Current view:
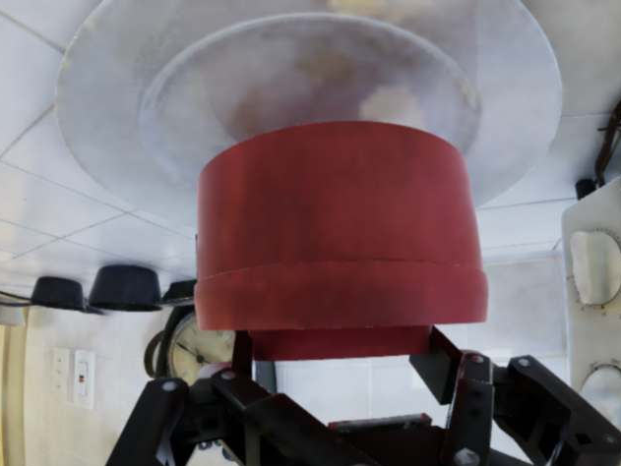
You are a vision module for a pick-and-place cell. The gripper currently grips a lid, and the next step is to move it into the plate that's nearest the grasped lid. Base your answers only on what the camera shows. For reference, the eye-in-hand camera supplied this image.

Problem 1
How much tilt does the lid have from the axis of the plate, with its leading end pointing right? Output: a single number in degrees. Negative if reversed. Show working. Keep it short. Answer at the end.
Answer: Leading end at (332, 187)
50 mm back along its center line: (339, 301)
If it were straight, that would be at (336, 300)
The difference has a component of 3.6 px right
At about 2.42 px/mm, that's 3.6 / 2.42 = 1.5 mm
Its rear end leans asin(1.5 / 50) = 2° that way, so its leading end points left
Final answer: -2
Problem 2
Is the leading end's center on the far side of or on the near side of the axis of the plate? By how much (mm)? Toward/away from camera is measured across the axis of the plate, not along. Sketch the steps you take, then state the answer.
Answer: Leading end at (332, 187), plate at (311, 162)
Gap along the axis ≈ 7.4 mm
Pushed straight in, it lands at (331, 173)
Its miss has a component of 11.3 px to the far side
Scale that way ≈ 1.11 px/mm
Offset = 11.3 / 1.11 = 10.2 mm
Final answer: 10.2 mm to the far side
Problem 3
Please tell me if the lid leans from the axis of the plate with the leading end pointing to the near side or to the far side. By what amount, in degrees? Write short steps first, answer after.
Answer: If it were straight, the lid would be seen about 64° from end-on
It's seen about 70° from end-on
Its rear end leans 70 - 64 = 6° to the far side, so its leading end points to the near side
Final answer: 6 degrees to the near side
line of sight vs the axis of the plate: 60 degrees
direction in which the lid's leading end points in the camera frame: [-0.02, -0.99, 0.11]
